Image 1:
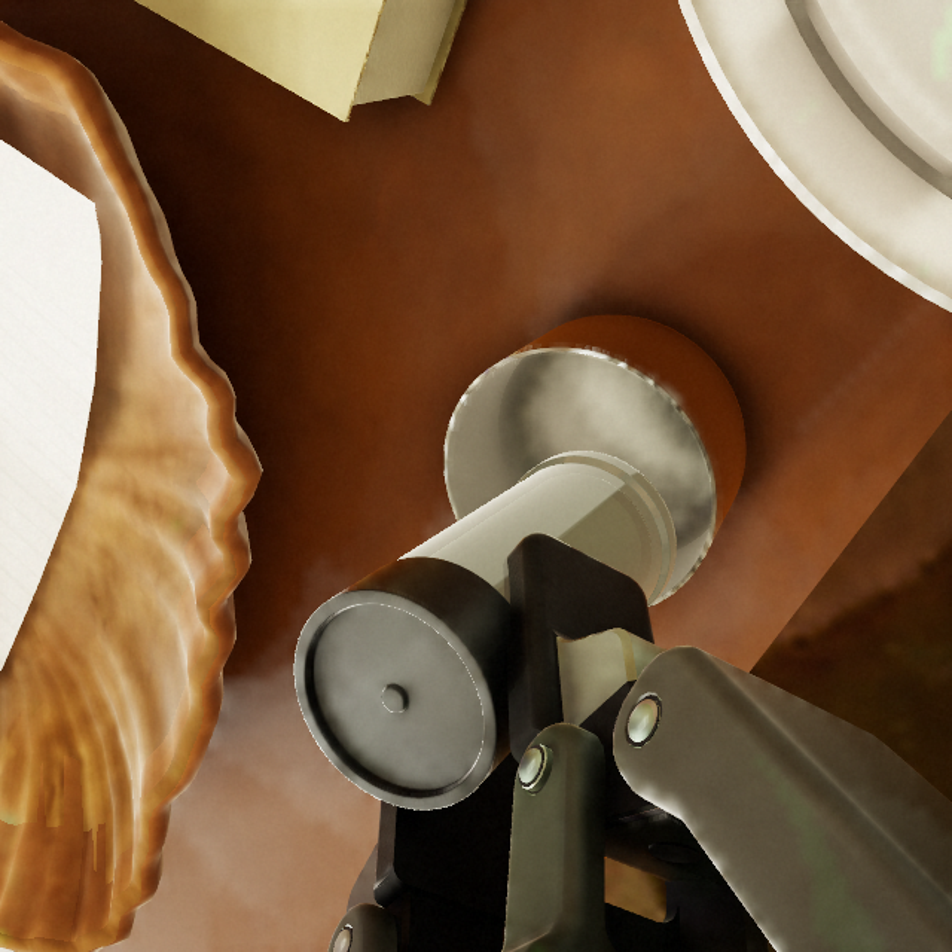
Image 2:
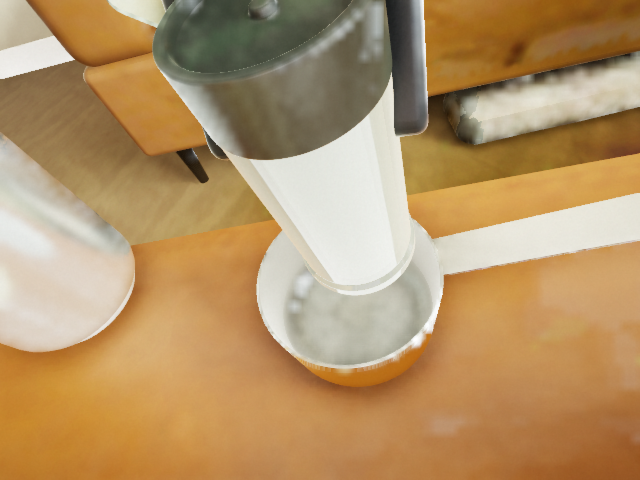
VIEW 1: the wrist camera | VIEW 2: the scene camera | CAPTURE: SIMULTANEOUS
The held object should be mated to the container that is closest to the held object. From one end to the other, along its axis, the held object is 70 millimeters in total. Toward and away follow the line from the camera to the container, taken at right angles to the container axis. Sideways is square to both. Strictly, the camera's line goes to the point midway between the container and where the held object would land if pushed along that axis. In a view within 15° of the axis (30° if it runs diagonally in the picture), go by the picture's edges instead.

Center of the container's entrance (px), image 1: (572, 488)
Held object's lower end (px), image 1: (591, 536)
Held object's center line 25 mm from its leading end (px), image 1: (534, 583)
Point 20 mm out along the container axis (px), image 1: (530, 532)
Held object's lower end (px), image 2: (357, 242)
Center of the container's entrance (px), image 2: (345, 272)
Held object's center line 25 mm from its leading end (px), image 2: (338, 194)
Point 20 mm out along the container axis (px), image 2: (333, 234)
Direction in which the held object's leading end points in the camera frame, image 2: [0.27, 0.46, 0.84]
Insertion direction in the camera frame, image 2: [0.20, 0.54, 0.81]
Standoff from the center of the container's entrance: 2.6 mm
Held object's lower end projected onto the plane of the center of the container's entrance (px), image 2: (358, 247)
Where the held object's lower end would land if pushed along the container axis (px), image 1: (596, 530)

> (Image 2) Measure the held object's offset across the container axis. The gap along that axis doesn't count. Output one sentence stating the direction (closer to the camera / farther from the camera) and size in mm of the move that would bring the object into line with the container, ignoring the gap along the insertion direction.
Move it 7.3 mm closer to the camera.

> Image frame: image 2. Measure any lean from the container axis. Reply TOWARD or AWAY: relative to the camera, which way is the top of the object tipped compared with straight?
TOWARD

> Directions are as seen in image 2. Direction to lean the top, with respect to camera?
Away from the camera.

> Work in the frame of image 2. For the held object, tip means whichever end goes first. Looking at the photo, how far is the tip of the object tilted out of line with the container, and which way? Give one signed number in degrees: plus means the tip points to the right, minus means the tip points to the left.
5°

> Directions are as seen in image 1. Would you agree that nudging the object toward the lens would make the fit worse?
No

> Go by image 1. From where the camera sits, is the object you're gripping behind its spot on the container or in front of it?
Behind

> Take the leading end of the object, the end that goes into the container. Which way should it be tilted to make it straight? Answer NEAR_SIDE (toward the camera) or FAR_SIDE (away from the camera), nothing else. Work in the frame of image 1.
NEAR_SIDE
